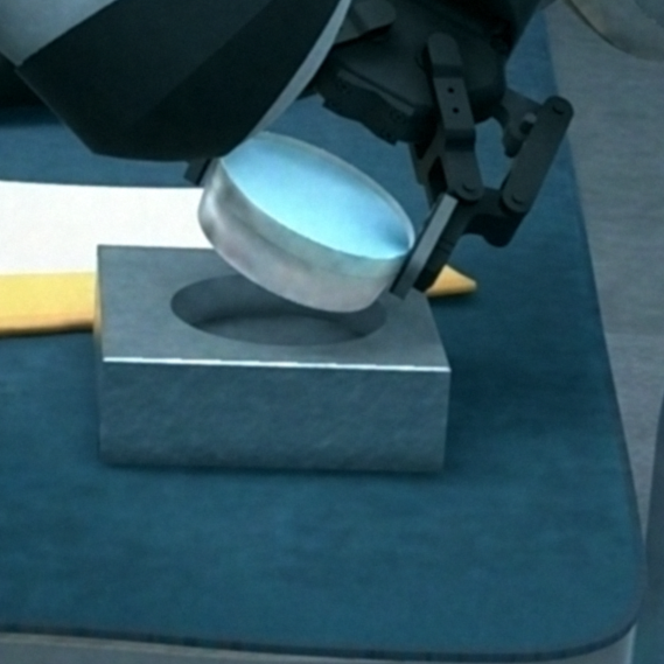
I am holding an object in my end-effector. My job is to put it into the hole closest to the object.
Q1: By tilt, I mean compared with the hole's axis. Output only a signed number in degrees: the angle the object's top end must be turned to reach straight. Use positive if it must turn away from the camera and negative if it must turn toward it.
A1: 8

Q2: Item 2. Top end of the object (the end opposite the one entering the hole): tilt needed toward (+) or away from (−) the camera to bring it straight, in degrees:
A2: -8°

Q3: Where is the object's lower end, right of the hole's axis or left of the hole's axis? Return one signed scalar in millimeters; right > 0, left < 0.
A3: 1.4

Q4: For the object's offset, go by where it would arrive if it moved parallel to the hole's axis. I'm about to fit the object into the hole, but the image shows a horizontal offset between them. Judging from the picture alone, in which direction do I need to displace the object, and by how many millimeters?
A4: Left, 1.4 mm.
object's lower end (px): (286, 253)
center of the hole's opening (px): (278, 308)
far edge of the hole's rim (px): (281, 274)
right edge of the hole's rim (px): (387, 315)
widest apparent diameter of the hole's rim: 218 px
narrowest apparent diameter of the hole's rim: 71 px
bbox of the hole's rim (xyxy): [170, 273, 387, 345]
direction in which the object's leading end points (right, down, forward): [-0.44, 0.79, 0.43]
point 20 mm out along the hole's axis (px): (282, 257)
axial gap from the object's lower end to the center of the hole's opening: 21.7 mm
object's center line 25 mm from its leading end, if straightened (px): (290, 187)
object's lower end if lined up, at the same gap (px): (282, 252)
